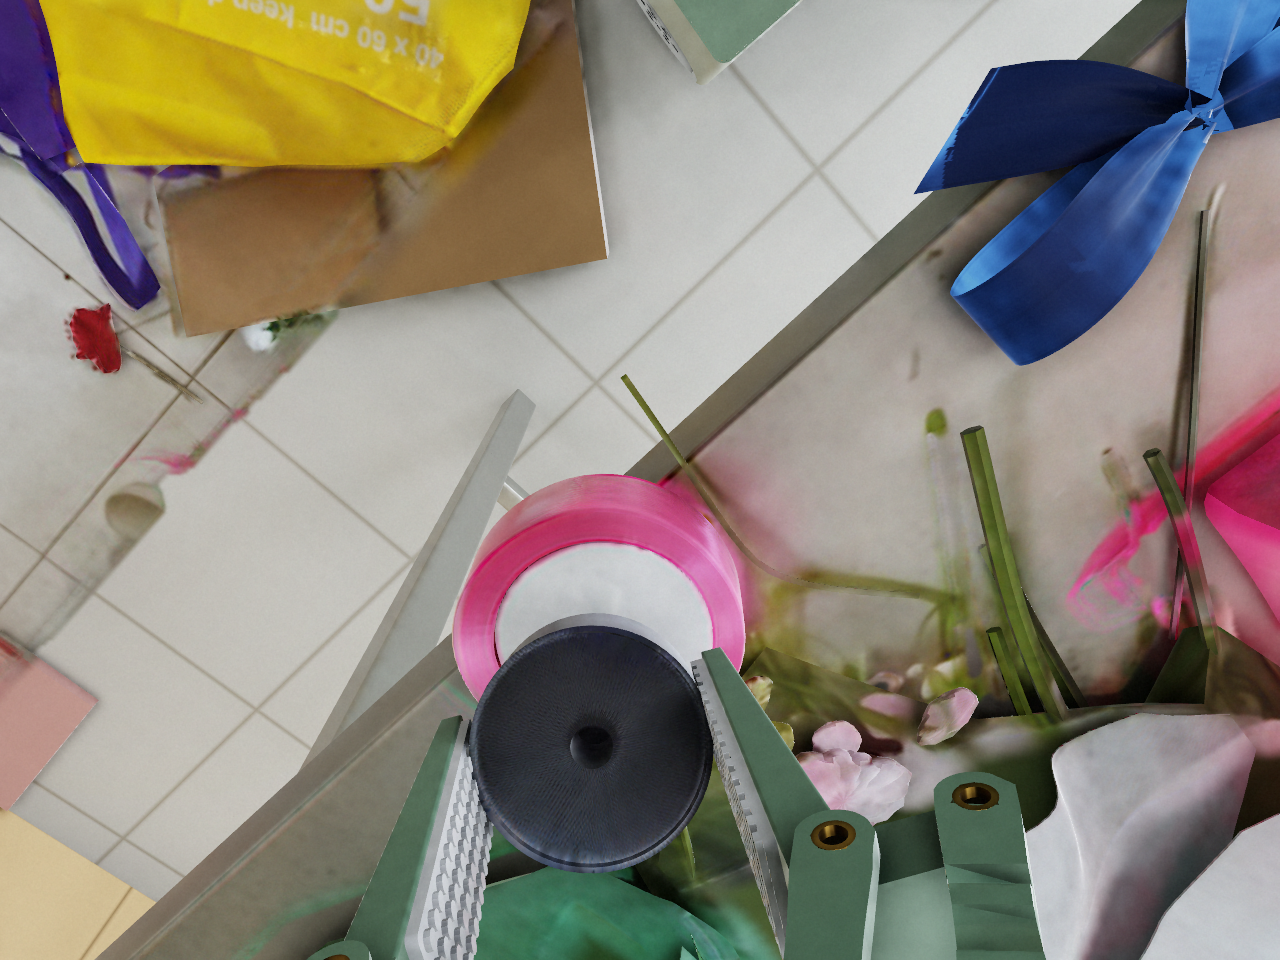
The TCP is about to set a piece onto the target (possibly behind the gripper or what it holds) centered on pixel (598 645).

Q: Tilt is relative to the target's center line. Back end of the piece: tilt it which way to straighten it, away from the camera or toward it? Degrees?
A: Away from the camera, 25°

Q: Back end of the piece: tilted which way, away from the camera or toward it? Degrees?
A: Toward the camera, 25°

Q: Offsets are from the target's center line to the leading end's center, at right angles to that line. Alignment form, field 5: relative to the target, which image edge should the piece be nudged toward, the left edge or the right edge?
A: Left edge

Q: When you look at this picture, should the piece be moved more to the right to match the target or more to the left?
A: left
